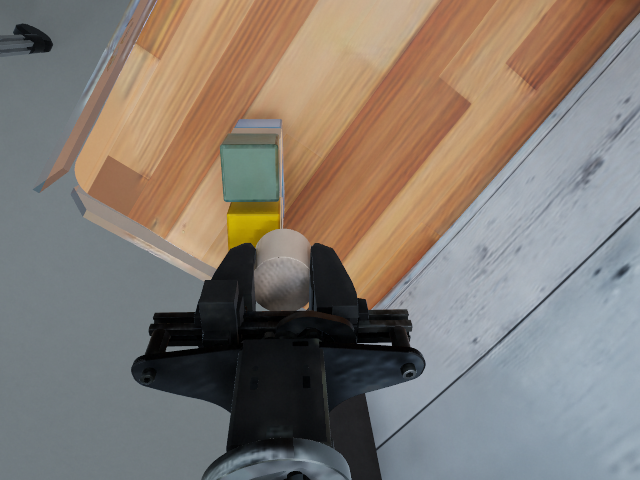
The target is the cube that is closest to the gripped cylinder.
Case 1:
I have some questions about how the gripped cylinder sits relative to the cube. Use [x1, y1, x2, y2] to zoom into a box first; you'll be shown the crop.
[140, 120, 370, 350]
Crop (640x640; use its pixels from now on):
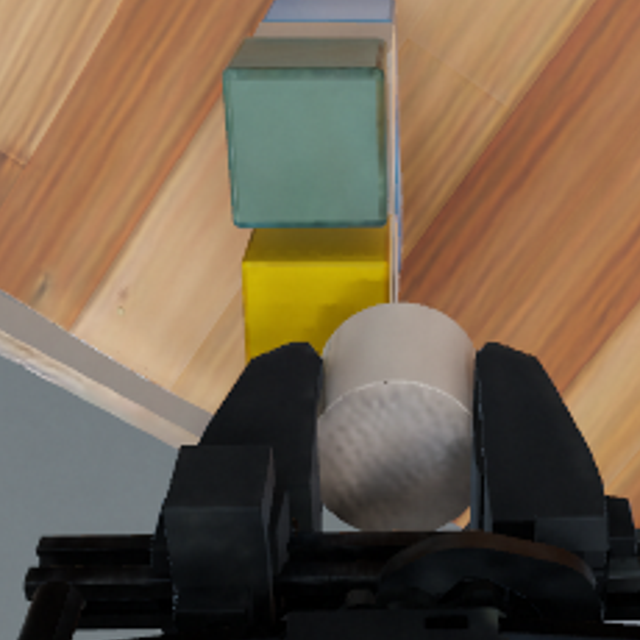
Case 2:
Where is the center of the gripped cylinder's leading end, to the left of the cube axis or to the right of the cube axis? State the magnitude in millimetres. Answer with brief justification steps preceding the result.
Leading end at x=400, y=374, cube at x=316, y=330
Gap along the axis ≈ 22.2 mm
Pushed straight on, it lands at x=402, y=322
Its miss has a component of 84.7 px to the right
Scale that way ≈ 5.22 px/mm
Offset = 84.7 / 5.22 = 16.2 mm
Final answer: 16.2 mm right
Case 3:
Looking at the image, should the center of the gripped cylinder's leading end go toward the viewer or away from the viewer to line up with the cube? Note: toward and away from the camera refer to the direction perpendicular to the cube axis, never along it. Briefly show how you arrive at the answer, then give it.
Leading end at x=400, y=374, cube at x=316, y=330
Gap along the axis ≈ 22.2 mm
Pushed straight on, it lands at x=402, y=322
Its miss has a component of 16.6 px toward the viewer
Scale that way ≈ 4.7 px/mm
Offset = 16.6 / 4.7 = 3.5 mm
Final answer: Away
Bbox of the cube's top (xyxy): [238, 261, 389, 394]
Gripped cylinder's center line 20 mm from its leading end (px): x=398, y=430
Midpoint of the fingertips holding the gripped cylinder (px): x=398, y=399
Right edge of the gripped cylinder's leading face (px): x=480, y=383
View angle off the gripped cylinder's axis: 27 degrees
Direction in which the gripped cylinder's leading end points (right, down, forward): [-0.06, -0.43, 0.90]
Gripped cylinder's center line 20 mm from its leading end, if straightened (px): x=398, y=430
